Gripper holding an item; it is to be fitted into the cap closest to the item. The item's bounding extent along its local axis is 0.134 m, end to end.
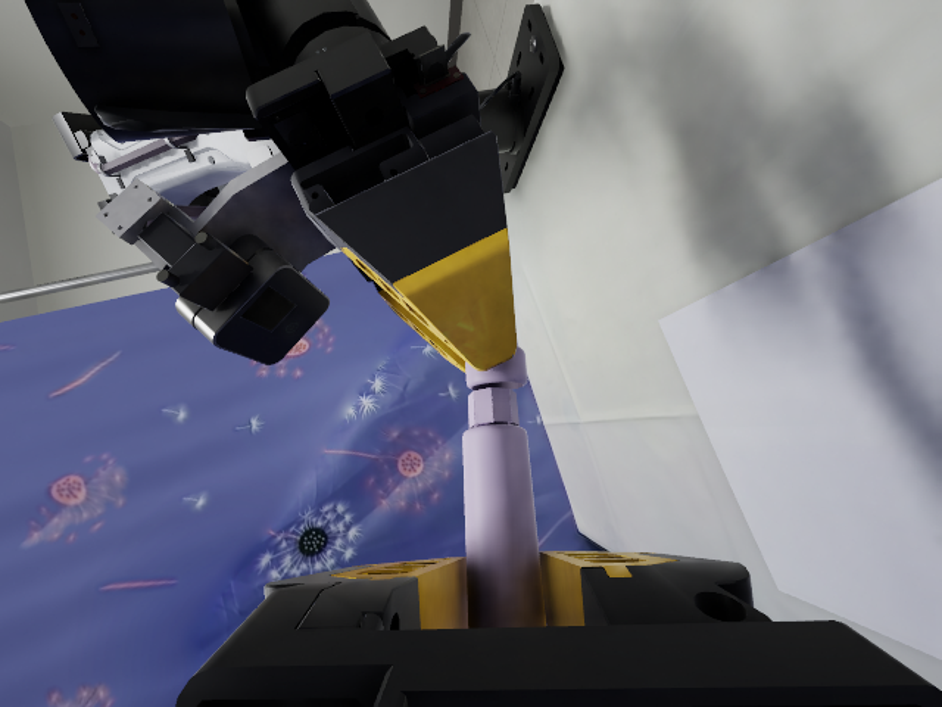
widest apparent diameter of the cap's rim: 52 px
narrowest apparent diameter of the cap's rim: 9 px
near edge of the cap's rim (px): (497, 382)
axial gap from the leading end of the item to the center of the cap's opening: 2.8 mm
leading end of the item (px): (492, 394)

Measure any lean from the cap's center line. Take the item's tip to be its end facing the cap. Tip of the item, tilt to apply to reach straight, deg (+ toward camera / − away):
8°

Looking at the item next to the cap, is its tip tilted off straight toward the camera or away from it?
Its tip is tilted off away from the camera.

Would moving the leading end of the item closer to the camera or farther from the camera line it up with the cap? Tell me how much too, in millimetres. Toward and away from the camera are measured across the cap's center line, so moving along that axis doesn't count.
Can't tell exactly from this view: probably between 10.0 mm closer and 4.0 mm farther. I'd look again from closer, or from another side.
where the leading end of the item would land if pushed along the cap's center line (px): (491, 387)
